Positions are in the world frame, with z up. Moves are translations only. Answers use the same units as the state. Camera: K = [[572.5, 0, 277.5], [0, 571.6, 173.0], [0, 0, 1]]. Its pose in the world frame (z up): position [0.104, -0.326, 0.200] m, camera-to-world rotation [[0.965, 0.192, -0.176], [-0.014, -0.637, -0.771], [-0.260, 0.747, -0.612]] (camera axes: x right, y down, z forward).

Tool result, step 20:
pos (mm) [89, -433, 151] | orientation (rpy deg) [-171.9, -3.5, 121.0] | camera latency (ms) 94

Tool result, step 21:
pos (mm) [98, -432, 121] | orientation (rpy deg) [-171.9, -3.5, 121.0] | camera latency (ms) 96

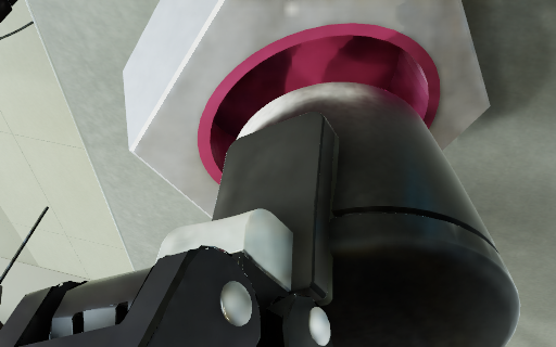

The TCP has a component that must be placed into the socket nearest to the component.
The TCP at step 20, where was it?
[89, -433, 151]

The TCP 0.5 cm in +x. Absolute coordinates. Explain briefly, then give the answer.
Now at [98, -432, 121]
Move by [5, 0, 0]
x: 98 + 5 = 103
y: -432 + 0 = -432
z: 121 + 0 = 121
Answer: [103, -432, 121]

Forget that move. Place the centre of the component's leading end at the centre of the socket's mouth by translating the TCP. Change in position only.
[-4, 4, -8]

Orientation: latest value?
[-171.9, -3.5, 121.0]
